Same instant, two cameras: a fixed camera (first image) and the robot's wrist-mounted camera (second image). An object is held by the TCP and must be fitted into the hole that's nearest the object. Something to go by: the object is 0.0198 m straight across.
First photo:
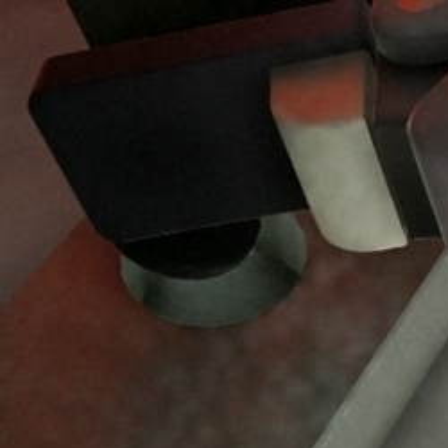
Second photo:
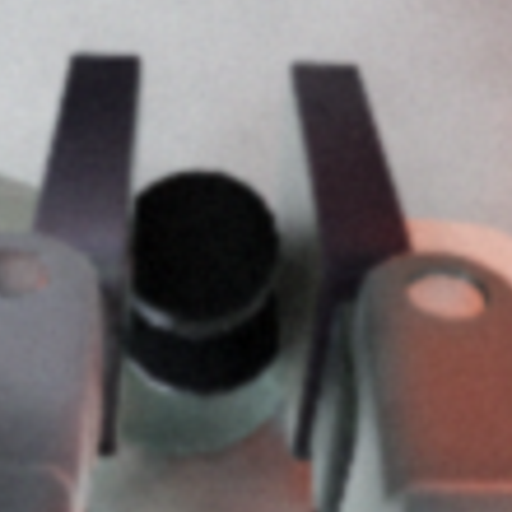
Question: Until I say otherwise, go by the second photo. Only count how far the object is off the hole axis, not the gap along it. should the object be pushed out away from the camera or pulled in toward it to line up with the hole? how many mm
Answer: pulled in toward the camera, 4 mm
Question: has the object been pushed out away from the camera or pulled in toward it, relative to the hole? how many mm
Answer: pushed out away from the camera, 4 mm
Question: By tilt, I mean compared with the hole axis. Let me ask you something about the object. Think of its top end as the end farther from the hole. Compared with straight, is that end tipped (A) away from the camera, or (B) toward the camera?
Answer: B
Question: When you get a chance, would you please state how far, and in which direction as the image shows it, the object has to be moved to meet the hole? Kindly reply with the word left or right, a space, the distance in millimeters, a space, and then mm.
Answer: left 3 mm
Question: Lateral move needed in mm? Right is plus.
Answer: -3 mm
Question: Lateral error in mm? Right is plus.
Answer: 3 mm
